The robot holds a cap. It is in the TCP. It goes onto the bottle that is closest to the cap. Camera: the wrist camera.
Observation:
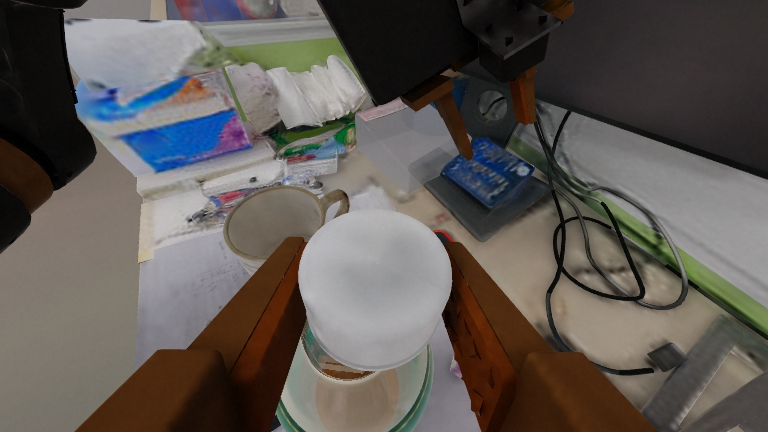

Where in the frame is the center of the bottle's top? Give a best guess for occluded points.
[350, 310]

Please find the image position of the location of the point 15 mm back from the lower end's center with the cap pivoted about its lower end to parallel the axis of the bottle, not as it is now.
[377, 266]

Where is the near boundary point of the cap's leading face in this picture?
[376, 372]

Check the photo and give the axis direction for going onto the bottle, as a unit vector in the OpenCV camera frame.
[-0.07, 0.64, 0.77]

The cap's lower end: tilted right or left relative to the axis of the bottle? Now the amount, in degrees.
0°

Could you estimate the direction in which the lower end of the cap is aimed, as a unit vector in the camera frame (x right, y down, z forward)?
[-0.06, 0.69, 0.72]

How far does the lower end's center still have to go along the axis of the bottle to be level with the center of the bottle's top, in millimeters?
4.2 mm

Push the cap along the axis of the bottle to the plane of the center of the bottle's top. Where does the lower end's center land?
[373, 304]

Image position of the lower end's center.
[374, 297]

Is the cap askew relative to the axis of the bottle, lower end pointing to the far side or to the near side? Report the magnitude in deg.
Near side, 4°

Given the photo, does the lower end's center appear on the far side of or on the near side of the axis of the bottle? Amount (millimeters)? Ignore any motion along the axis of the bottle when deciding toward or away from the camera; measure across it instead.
Far side, 1.3 mm
